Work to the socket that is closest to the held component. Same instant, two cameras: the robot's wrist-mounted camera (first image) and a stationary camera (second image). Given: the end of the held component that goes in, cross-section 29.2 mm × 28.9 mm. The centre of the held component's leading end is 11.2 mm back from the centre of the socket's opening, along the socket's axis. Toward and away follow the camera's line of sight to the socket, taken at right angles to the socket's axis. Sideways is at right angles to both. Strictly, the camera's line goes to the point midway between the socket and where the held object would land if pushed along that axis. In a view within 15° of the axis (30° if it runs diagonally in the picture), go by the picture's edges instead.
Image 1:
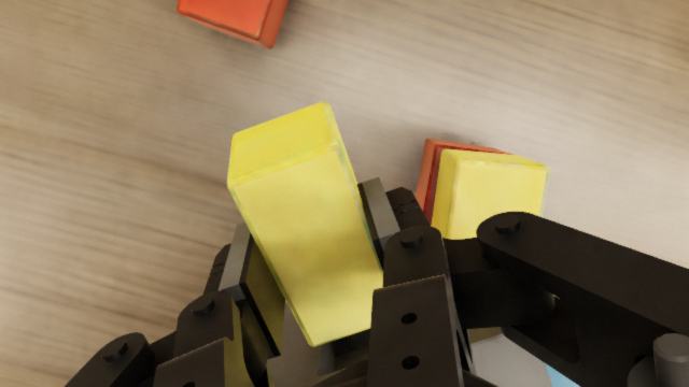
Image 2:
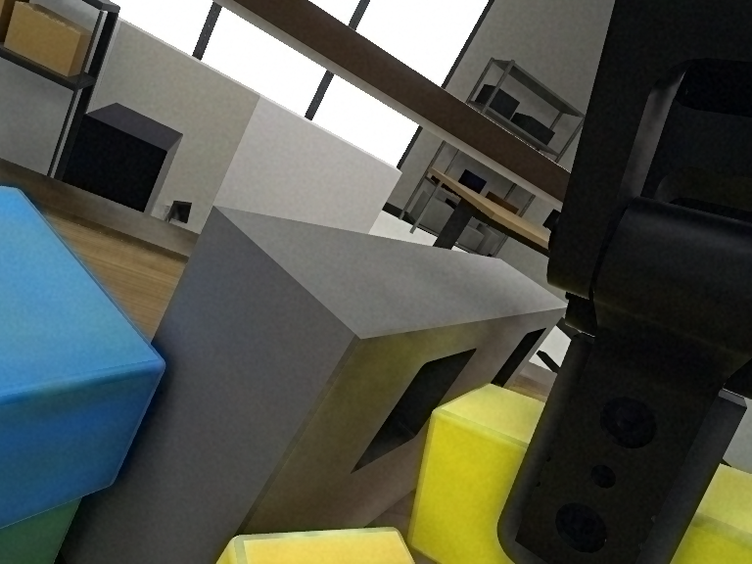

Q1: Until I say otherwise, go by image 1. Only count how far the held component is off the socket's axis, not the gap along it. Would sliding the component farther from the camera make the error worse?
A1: Yes
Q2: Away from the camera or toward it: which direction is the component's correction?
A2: Toward the camera.
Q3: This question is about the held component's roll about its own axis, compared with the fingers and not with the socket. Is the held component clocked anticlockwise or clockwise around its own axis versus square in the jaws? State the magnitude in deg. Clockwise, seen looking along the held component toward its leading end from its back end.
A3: 1° anticlockwise
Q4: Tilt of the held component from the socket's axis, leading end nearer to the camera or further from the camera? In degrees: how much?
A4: 22° further
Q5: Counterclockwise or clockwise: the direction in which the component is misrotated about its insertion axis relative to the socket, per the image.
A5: counterclockwise
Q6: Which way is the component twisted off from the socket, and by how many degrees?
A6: Counterclockwise, 2°
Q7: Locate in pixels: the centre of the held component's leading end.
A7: [350, 301]
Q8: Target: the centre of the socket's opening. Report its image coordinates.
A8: [365, 337]
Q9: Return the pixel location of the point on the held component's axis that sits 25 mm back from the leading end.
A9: [325, 243]
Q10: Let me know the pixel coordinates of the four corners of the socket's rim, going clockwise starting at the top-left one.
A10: [324, 331], [407, 303], [416, 344], [316, 377]
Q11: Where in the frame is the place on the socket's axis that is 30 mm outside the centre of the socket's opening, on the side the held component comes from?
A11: [331, 251]
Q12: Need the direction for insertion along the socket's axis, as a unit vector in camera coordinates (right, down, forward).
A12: [0.35, 0.92, 0.16]
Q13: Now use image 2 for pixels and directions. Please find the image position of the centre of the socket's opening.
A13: [418, 406]
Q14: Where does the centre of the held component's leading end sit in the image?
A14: [448, 454]
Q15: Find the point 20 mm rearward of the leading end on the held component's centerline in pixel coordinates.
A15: [538, 495]
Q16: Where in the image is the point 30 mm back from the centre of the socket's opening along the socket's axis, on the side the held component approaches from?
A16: [529, 508]
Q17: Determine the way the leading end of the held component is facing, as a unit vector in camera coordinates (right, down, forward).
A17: [-0.81, -0.21, 0.55]
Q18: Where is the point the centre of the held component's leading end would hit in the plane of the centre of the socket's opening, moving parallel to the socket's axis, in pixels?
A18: [411, 419]
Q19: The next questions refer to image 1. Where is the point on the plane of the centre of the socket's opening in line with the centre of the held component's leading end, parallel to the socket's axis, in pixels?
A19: [362, 332]
